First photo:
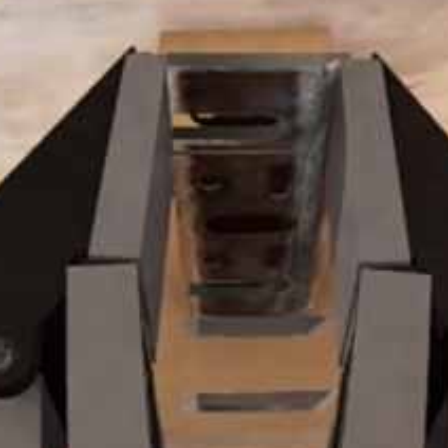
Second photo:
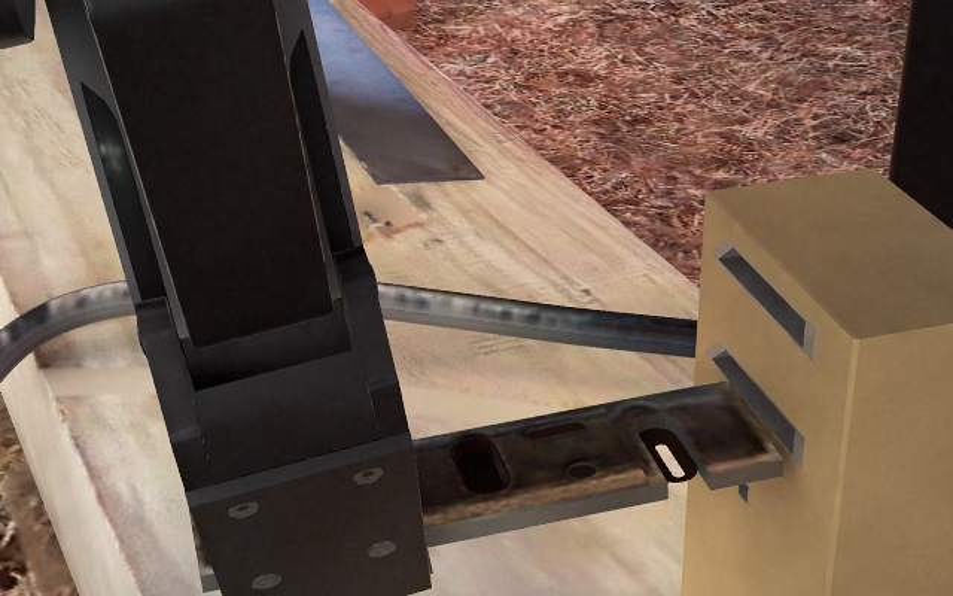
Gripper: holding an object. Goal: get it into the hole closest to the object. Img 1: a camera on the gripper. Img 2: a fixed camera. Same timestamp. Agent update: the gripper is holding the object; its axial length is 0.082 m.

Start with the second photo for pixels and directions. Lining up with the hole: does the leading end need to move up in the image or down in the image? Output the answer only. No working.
up
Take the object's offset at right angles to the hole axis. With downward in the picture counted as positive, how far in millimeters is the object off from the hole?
+3.7 mm
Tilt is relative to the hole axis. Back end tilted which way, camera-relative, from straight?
Away from the camera.
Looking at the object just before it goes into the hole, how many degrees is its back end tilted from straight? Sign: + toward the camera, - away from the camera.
-5°
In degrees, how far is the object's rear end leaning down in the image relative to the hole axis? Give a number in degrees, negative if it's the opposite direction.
1
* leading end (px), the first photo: (252,312)
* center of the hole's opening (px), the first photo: (263,327)
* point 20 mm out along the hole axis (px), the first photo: (260,290)
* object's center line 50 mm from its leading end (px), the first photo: (257,183)
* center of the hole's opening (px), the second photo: (751,392)
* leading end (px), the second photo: (747,419)
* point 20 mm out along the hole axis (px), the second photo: (624,415)
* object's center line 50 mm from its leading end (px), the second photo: (415,485)
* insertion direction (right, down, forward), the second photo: [0.96, -0.15, 0.25]
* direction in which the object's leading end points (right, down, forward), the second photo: [0.97, -0.17, 0.18]
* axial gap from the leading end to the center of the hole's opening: 1.3 mm
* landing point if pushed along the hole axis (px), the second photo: (756,417)
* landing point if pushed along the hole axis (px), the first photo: (252,314)
